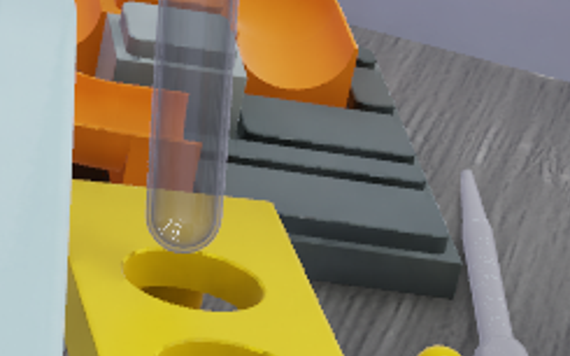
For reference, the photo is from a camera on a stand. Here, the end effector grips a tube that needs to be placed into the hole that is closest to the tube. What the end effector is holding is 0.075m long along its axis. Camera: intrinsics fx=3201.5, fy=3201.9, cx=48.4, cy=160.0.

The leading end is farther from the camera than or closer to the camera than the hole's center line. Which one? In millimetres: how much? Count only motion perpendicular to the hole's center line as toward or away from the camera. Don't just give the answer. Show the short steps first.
Leading end at (181, 251), hole at (193, 278)
Gap along the axis ≈ 5.4 mm
Pushed straight in, it lands at (174, 283)
Its miss has a component of 8.8 px closer to the camera
Scale that way ≈ 2.62 px/mm
Offset = 8.8 / 2.62 = 3.4 mm
Answer: closer, 3.4 mm

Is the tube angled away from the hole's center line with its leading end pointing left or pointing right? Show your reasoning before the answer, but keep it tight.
Leading end at (181, 251)
30 mm back along its center line: (194, 58)
If it were straight, that would be at (220, 66)
The difference has a component of 26.8 px left
At about 6.82 px/mm, that's 26.8 / 6.82 = 3.9 mm
Its upper end leans asin(3.9 / 30) = 7° that way, so its leading end points right
Answer: right

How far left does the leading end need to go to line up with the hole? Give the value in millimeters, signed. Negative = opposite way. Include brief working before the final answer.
Leading end at (181, 251), hole at (193, 278)
Gap along the axis ≈ 5.4 mm
Pushed straight in, it lands at (174, 283)
Its miss has a component of 17.3 px left
Scale that way ≈ 6.63 px/mm
Offset = 17.3 / 6.63 = 2.6 mm
Answer: -2.6

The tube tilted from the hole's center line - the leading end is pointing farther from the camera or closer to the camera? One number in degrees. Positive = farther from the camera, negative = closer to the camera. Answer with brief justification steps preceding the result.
If it were straight, the tube would be seen about 67° from end-on
It's seen about 72° from end-on
Its upper end leans 72 - 67 = 5° farther from the camera, so its leading end points closer to the camera
Answer: -5
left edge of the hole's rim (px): (123, 263)
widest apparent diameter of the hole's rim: 143 px
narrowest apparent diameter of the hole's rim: 56 px
